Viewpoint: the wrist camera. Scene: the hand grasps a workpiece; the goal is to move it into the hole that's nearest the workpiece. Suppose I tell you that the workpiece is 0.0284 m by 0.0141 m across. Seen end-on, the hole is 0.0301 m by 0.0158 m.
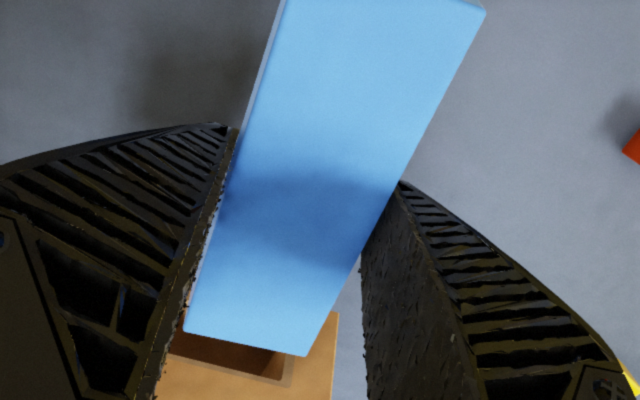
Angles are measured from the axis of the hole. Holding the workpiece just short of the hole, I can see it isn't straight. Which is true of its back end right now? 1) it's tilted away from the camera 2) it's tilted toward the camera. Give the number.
1
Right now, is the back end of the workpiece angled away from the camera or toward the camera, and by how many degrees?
Away from the camera, 12.1 degrees
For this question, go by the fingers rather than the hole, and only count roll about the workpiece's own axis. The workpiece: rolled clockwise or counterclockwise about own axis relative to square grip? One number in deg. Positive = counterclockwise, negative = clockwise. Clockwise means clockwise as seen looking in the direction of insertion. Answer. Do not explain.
1.3
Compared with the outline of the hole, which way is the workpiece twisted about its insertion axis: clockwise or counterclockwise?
It's twisted counterclockwise.
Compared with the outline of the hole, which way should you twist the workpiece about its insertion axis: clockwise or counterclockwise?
Twist it clockwise.
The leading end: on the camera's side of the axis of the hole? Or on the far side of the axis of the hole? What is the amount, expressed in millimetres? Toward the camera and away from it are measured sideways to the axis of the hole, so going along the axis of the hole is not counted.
Camera's side, 5 mm
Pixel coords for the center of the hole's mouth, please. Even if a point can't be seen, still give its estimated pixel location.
(230, 339)
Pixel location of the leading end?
(247, 321)
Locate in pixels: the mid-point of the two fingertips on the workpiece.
(303, 167)
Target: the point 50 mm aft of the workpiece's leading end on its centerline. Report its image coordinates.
(320, 145)
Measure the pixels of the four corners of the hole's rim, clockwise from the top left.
(182, 298), (290, 327), (281, 381), (165, 352)
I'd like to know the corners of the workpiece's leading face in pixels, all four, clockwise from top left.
(191, 285), (306, 312), (306, 359), (181, 332)
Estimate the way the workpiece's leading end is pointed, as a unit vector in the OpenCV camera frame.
[-0.33, 0.76, 0.56]
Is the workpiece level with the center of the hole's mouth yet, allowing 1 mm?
No
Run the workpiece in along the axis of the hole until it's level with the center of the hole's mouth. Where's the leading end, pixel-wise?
(229, 357)
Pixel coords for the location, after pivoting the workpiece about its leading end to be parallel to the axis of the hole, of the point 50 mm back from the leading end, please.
(316, 184)
